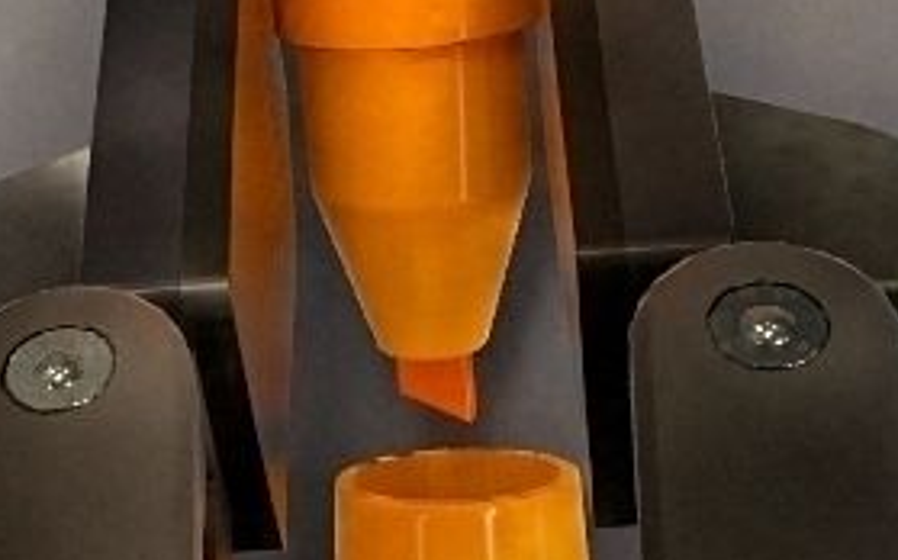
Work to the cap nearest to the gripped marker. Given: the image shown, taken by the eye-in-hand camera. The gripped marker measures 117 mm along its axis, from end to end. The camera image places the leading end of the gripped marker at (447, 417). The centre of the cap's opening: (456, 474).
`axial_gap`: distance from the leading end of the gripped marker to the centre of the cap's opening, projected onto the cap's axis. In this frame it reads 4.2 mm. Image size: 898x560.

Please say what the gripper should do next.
Swing the gripped marker's back end 9 degrees further from the camera, pivoting on its leading end. Shift the gripped marker 1.9 mm further from the camera. Then push it straight in.
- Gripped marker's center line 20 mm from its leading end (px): (425, 117)
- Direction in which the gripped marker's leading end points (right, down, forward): [0.10, 0.96, 0.25]
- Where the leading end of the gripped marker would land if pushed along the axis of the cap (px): (451, 482)
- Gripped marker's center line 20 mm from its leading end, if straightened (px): (430, 109)
